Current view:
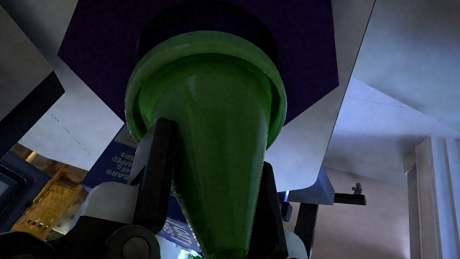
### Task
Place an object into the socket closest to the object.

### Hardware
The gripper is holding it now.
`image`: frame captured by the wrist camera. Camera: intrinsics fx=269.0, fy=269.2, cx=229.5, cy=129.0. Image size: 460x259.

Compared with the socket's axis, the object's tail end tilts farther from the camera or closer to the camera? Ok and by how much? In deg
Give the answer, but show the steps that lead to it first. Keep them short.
If it were straight, the object would be seen about 43° from end-on
It's seen about 35° from end-on
Its tail end leans 43 - 35 = 8° closer to the camera, so its leading end points farther from the camera
So: 8° closer

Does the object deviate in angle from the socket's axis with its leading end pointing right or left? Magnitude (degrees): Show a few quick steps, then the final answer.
Leading end at [207, 105]
50 mm back along its center line: [219, 194]
If it were straight, that would be at [205, 206]
The difference has a component of 13.8 px right
At about 3.05 px/mm, that's 13.8 / 3.05 = 4.5 mm
Its tail end leans asin(4.5 / 50) = 5° that way, so its leading end points left
So: 5° left

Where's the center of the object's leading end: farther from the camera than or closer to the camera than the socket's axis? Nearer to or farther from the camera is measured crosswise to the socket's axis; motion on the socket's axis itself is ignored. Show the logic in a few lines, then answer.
Leading end at [207, 105], socket at [208, 72]
Gap along the axis ≈ 27.3 mm
Pushed straight in, it lands at [208, 69]
Its miss has a component of 2.1 px closer to the camera
Scale that way ≈ 1.57 px/mm
Offset = 2.1 / 1.57 = 1.3 mm
So: closer

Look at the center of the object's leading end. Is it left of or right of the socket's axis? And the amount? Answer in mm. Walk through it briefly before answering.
Leading end at [207, 105], socket at [208, 72]
Gap along the axis ≈ 27.3 mm
Pushed straight in, it lands at [208, 69]
Its miss has a component of 0.7 px left
Scale that way ≈ 1.89 px/mm
Offset = 0.7 / 1.89 = 0.4 mm
So: 0.4 mm left
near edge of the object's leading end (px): [207, 28]
